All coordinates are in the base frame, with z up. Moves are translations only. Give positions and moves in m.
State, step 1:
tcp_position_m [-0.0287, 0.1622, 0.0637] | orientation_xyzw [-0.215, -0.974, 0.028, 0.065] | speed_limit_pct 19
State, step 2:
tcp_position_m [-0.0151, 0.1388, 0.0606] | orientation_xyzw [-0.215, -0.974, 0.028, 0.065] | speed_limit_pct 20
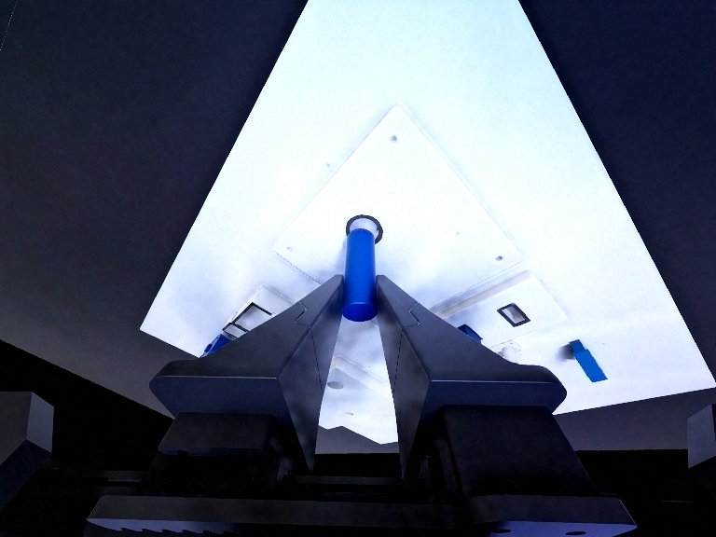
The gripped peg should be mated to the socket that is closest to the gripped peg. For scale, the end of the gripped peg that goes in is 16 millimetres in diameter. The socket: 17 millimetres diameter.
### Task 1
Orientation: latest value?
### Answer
[-0.215, -0.974, 0.028, 0.065]
